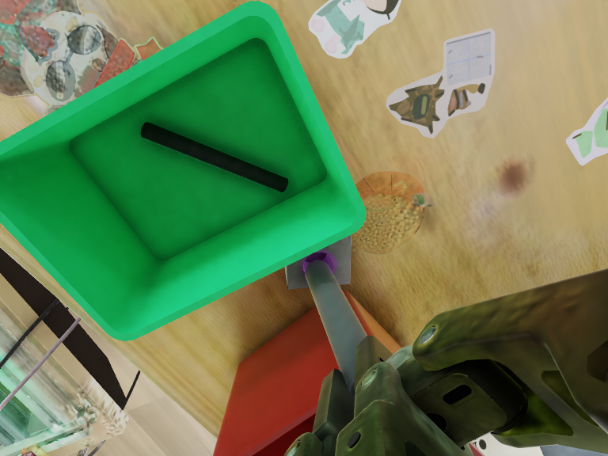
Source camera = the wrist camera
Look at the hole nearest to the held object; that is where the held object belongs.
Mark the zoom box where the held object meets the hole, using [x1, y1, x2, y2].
[260, 220, 390, 350]
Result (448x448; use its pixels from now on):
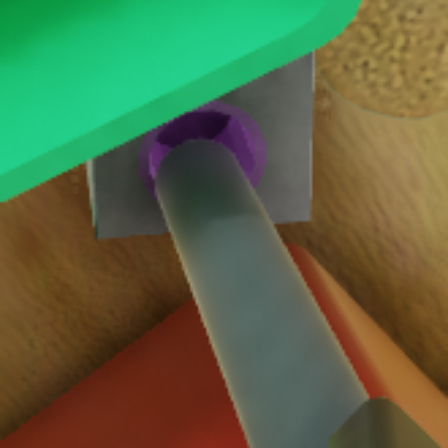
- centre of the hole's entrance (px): (202, 159)
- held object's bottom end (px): (196, 176)
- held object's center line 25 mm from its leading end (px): (224, 236)
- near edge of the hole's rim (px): (189, 112)
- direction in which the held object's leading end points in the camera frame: [-0.15, -0.28, 0.95]
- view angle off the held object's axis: 25.4°
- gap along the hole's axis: 1.6 mm
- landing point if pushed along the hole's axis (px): (195, 171)
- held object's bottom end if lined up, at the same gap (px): (204, 163)
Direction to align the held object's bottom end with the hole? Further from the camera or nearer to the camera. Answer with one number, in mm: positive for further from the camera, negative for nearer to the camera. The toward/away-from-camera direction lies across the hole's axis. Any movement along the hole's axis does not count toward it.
-2.1
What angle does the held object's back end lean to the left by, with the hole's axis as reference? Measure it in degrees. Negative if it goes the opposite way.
-3.7
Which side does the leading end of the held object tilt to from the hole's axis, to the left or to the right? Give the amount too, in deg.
3.7° left
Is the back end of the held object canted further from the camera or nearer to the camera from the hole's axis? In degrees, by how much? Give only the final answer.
5.9° nearer
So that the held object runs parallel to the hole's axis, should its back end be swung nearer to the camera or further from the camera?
further
